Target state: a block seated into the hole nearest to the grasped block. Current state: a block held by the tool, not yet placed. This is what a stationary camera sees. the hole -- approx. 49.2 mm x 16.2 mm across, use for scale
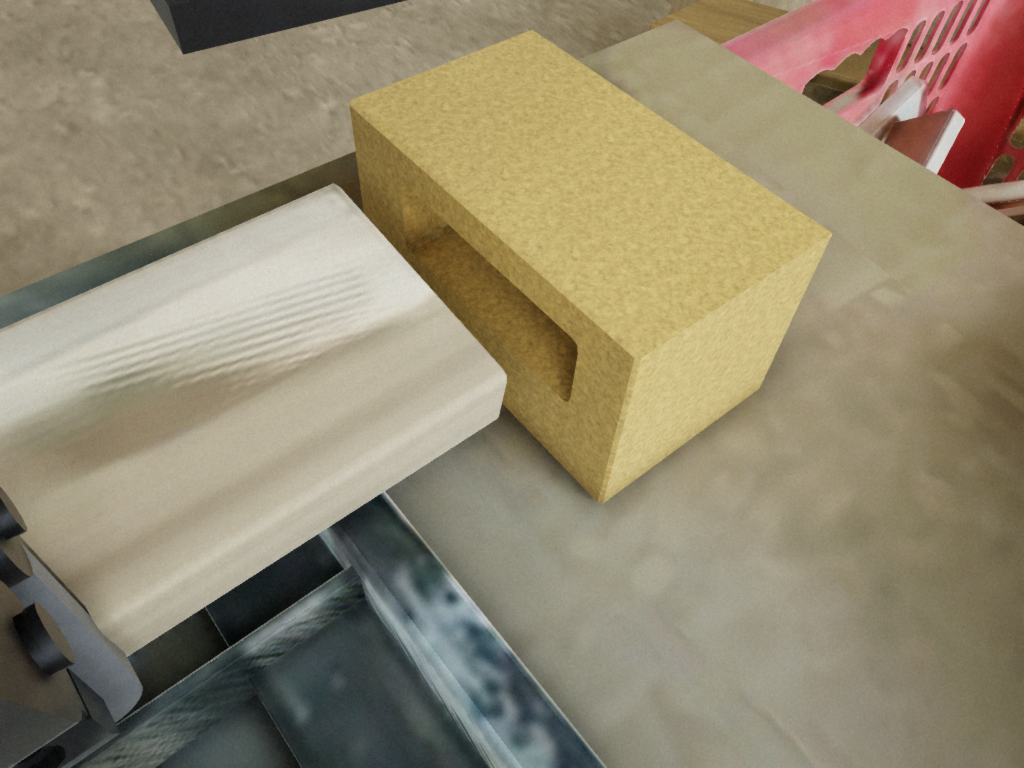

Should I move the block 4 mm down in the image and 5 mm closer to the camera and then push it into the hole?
Not yet. That move goes the wrong way. Turn the block 7.4 degrees counterclockwise, as seen from its rear end. Shift the block 4 mm down in the image and 5 mm farther from the camera. Then slide it straight in.
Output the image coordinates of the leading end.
(415, 298)
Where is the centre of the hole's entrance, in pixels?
(481, 289)
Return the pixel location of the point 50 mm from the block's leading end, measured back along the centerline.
(119, 456)
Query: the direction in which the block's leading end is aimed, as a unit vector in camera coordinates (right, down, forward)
[0.77, -0.48, 0.42]
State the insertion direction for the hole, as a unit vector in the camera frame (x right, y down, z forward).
[0.78, -0.48, 0.41]
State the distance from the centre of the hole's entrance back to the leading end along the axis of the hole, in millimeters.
14 mm
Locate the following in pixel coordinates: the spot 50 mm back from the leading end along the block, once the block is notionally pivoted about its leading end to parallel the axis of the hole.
(118, 454)
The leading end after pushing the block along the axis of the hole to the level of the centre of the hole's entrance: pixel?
(481, 263)
